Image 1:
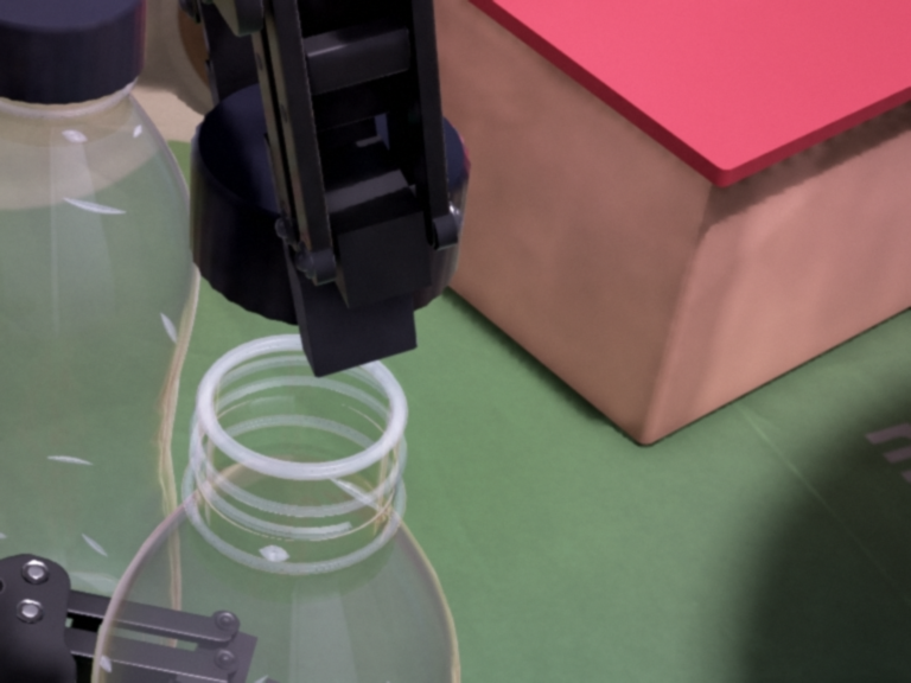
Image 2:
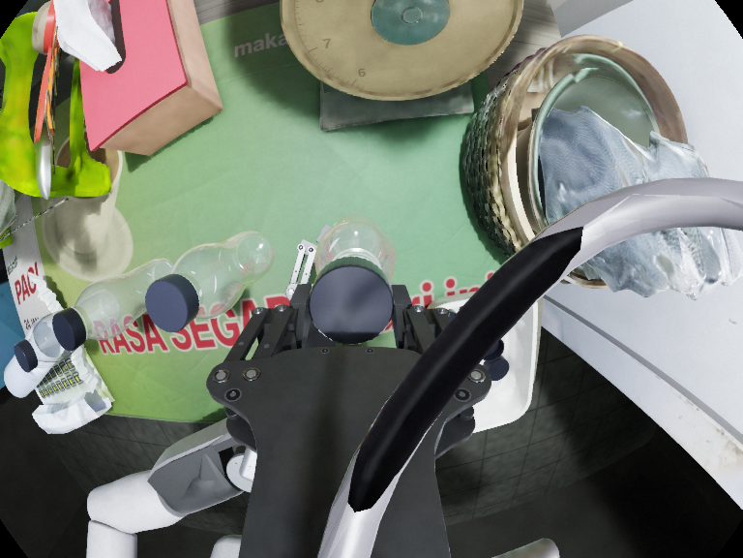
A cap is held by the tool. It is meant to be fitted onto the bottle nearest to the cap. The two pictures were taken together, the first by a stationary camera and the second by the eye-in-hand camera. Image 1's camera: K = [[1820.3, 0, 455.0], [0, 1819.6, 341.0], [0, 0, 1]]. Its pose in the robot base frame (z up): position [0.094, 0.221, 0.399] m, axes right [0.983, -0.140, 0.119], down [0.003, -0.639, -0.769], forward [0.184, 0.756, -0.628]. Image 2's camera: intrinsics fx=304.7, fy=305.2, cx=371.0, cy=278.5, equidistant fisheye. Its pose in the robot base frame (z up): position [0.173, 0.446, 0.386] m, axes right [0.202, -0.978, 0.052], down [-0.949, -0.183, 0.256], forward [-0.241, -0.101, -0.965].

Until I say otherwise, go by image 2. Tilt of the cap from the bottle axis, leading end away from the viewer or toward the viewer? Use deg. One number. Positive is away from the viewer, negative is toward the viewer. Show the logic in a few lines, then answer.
If it were straight, the cap would be seen about 18° from end-on
It's seen about 19° from end-on
Its tail end leans 19 - 18 = 1° away from the viewer, so its leading end points toward the viewer
=> -1

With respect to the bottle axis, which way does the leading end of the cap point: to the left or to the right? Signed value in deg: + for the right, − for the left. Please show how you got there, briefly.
Leading end at (351, 294)
10 mm back along its center line: (351, 301)
If it were straight, that would be at (351, 301)
The difference has a component of 0.1 px to the left
At about 2.07 px/mm, that's 0.1 / 2.07 = 0.0 mm
Its tail end leans asin(0.0 / 10) = 0° that way
=> 0

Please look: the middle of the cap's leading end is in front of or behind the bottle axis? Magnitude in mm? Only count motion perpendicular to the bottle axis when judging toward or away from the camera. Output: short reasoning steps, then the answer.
Image 2: leading end at (351, 294), bottle at (355, 283)
Image 1: leading end at (325, 244), bottle at (302, 398)
Let g be the gap along the axis, d the offset away from image 2's camera, and s the offset to the right in image 2
s ≈ -1.8 mm
In image 2 it looks 5.9 mm out along the axis: 0.27 g + 0.96 d + 0.02 s = 5.9
In image 1 it looks 23.3 mm out along the axis: 0.75 g - 0.2 d - 0.63 s = 23.3
Solving: g = 29.0 mm, d = -2.0 mm
=> in front, 2.0 mm
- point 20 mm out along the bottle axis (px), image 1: (311, 299)
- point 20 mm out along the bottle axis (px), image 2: (355, 293)
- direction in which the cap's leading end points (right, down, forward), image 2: [-0.05, -0.27, 0.96]
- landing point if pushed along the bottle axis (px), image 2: (352, 280)
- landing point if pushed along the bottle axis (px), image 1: (311, 389)

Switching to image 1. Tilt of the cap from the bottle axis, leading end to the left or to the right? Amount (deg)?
right, 1°
